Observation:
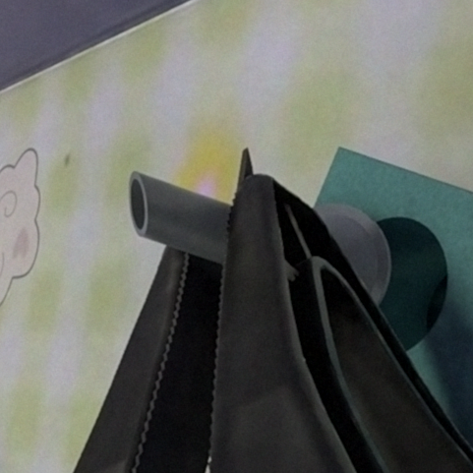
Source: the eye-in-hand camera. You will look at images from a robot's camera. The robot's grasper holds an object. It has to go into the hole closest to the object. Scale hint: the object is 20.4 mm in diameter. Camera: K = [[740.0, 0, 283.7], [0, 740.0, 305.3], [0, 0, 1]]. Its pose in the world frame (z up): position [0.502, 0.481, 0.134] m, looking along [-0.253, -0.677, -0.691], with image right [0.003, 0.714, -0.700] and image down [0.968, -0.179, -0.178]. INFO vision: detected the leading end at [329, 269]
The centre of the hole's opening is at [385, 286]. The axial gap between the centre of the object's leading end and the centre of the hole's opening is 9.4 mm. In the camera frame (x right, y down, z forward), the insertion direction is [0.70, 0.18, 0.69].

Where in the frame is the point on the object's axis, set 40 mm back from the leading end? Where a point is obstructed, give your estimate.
[171, 215]
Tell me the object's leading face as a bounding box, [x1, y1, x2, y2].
[272, 204, 390, 334]
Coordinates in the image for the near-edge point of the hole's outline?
[443, 305]
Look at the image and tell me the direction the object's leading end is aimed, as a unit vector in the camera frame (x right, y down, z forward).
[0.49, 0.10, 0.87]
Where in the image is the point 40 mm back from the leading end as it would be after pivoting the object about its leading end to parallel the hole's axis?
[107, 197]
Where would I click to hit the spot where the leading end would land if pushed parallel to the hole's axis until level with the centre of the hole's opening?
[366, 281]
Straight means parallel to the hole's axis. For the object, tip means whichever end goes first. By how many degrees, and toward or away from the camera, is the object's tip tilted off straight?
17 degrees, away from the camera.
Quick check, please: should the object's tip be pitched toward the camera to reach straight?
Yes
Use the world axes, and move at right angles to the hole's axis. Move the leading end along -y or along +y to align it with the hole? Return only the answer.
+y
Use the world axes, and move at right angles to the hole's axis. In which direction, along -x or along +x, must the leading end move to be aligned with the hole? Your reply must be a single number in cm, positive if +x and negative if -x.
0.17
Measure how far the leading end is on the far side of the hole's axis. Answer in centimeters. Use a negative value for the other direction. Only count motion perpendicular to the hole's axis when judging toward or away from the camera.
0.41
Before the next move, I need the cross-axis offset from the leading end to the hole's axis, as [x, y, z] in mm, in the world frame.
[1.7, 3.7, 0.0]
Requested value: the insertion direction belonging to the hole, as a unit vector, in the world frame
[0.00, 0.00, -1.00]
